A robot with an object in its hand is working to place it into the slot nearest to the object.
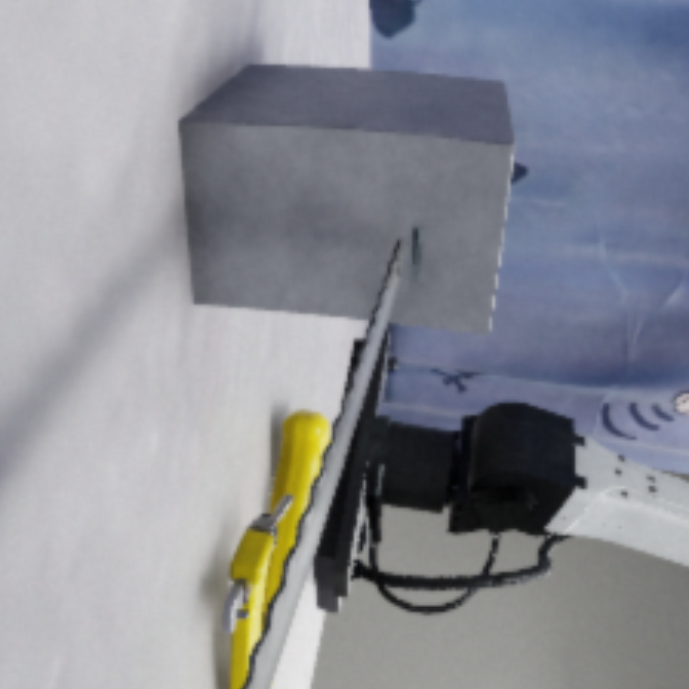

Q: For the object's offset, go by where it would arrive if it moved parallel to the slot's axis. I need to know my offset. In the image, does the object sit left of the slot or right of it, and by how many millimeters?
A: Left of it, 2.8 mm
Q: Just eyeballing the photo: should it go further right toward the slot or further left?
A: It should go further right.
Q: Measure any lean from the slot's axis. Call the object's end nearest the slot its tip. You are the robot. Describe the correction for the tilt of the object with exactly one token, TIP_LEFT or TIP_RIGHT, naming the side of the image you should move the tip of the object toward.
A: TIP_LEFT
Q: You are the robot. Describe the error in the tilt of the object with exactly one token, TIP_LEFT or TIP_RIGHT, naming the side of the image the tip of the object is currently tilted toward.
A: TIP_RIGHT
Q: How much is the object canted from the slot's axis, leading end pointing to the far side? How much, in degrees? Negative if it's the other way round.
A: 1
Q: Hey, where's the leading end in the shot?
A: (401, 253)
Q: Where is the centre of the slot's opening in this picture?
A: (415, 253)
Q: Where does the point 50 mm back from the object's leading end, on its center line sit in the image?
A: (360, 382)
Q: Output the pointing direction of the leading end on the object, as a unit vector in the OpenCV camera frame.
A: [0.27, -0.66, 0.70]
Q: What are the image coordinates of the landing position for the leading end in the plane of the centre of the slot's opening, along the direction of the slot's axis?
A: (402, 249)
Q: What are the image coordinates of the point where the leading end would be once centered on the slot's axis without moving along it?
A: (414, 258)
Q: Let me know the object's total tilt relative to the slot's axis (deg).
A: 2°
